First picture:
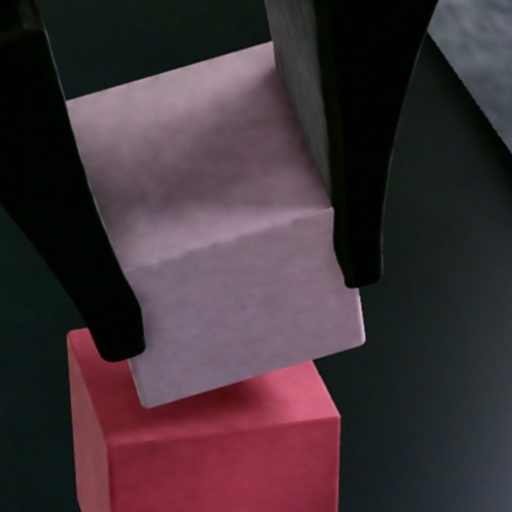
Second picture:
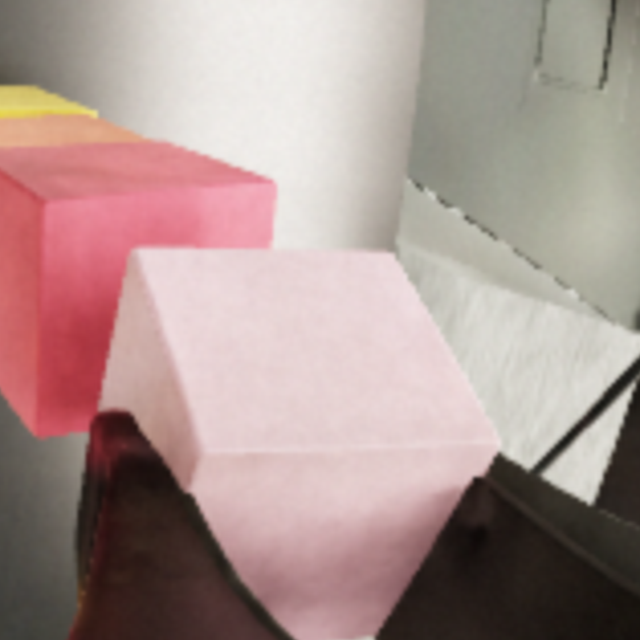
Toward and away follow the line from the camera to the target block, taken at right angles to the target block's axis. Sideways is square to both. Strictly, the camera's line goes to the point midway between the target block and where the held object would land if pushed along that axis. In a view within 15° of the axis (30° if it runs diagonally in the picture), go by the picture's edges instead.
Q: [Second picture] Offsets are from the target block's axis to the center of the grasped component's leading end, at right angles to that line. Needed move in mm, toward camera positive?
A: 4 mm

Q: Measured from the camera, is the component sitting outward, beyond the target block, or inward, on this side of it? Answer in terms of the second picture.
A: Outward

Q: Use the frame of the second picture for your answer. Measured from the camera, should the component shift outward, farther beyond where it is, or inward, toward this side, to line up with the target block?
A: Inward

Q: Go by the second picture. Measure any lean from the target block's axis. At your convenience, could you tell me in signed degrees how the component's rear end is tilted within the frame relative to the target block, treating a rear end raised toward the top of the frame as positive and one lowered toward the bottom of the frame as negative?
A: -22°

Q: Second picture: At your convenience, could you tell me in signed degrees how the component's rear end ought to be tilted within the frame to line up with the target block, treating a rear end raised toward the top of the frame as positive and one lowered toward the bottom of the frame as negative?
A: +22°

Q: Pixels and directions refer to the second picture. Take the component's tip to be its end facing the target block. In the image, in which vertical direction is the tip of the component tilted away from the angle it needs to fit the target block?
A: Up
